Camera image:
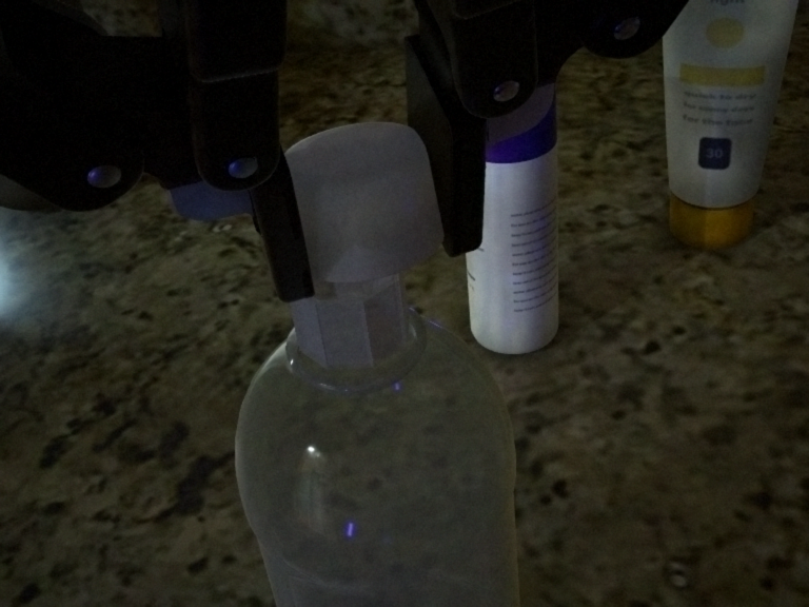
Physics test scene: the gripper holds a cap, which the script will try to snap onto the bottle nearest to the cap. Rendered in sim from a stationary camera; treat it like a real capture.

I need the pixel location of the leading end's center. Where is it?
(369, 245)

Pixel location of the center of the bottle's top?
(343, 268)

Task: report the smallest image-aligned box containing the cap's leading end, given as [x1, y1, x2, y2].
[295, 211, 444, 283]

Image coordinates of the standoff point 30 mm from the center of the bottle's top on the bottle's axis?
(318, 127)

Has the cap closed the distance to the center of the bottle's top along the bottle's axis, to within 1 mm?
no

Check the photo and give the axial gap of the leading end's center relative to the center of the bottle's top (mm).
6

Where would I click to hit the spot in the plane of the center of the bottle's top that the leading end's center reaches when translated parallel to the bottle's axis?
(373, 270)

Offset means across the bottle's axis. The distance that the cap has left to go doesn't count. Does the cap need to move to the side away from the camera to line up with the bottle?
Yes

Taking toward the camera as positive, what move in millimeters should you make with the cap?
-2 mm

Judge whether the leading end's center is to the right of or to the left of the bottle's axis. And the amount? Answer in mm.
5 mm right

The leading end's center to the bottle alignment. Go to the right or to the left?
left

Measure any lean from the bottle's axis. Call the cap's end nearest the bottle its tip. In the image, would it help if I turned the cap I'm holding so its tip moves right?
No

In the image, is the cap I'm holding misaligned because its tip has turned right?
Yes

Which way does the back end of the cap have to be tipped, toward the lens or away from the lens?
Toward the lens

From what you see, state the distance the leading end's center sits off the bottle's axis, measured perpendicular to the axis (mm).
6
